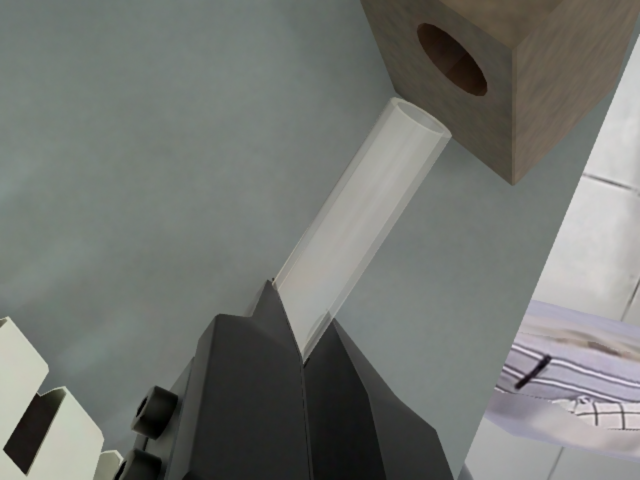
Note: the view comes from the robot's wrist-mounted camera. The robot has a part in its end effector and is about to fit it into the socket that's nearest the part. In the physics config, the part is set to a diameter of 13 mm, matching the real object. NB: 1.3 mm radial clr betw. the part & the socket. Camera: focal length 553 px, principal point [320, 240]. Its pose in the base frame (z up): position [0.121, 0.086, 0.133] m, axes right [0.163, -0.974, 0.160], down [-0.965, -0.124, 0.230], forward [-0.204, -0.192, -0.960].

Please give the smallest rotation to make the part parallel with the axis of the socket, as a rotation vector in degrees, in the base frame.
[-1, -2, -12]
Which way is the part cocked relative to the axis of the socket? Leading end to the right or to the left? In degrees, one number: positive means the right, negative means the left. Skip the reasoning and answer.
-12
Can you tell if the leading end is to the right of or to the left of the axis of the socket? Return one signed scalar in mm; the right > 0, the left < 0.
3.2
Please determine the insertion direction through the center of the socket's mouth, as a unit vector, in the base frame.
[0.81, -0.59, 0.00]
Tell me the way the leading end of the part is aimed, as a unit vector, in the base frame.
[0.91, -0.41, -0.04]
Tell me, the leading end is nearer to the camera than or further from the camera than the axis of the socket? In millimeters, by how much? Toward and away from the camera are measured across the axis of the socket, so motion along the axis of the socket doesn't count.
Further, 9.1 mm
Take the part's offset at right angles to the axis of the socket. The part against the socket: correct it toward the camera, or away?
toward the camera
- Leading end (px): [420, 117]
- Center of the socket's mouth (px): [451, 60]
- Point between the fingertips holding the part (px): [292, 297]
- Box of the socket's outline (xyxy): [417, 23, 487, 96]
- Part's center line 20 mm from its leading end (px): [360, 211]
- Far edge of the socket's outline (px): [441, 72]
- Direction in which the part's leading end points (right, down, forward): [0.54, -0.84, -0.07]
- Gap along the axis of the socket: 7.8 mm
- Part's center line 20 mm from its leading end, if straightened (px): [341, 197]
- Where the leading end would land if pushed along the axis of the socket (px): [452, 86]
